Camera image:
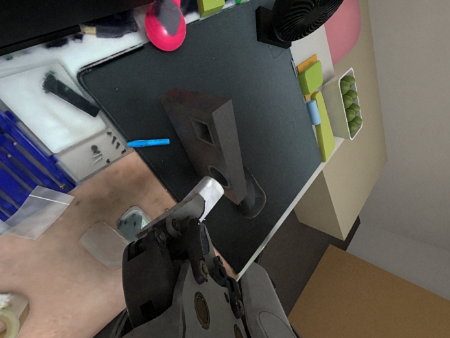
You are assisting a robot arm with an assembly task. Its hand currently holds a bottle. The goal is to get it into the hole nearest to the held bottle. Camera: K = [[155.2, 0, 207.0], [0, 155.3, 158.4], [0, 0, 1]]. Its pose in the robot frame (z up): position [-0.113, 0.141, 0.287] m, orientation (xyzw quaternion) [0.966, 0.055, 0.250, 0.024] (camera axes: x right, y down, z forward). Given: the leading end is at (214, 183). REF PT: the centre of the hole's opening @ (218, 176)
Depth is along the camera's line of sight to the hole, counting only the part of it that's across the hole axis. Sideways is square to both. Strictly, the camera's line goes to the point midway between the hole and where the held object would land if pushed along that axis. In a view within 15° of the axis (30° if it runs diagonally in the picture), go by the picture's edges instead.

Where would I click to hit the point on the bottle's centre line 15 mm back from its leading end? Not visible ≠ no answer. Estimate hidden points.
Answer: (206, 192)
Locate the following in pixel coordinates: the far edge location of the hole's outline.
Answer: (216, 179)
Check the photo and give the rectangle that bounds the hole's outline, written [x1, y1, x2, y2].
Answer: [209, 167, 228, 186]
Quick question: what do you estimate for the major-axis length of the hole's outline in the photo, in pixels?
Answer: 25 px
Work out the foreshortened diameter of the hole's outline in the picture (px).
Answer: 8 px
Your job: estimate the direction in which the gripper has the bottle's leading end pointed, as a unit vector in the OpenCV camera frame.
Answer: [0.63, -0.62, 0.47]
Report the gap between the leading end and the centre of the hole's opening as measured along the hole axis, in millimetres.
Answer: 11 mm
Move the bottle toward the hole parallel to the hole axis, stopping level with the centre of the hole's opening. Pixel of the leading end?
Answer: (220, 177)
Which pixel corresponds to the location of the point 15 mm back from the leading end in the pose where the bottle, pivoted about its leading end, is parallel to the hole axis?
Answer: (205, 192)
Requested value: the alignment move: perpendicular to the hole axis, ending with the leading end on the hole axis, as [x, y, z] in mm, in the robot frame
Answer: [-0.2, 0.2, -5.1]
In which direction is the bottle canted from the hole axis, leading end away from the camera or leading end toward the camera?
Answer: away
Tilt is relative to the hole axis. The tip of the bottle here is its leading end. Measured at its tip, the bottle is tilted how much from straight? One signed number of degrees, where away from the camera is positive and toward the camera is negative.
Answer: +8°
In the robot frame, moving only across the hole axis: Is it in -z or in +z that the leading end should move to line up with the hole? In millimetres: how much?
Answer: Unclear from this view: somewhere between 12 mm -z and 2 mm -z. A closer look or another angle would help.
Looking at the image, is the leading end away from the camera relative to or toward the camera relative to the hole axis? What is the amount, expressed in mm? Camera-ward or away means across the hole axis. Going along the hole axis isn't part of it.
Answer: Unclear from this view: probably between 10 mm toward and 7 mm away. A closer look or another angle would help.
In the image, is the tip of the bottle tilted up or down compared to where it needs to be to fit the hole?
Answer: up
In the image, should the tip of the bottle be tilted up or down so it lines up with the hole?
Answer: down
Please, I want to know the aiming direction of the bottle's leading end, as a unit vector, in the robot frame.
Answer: [0.71, 0.68, -0.16]
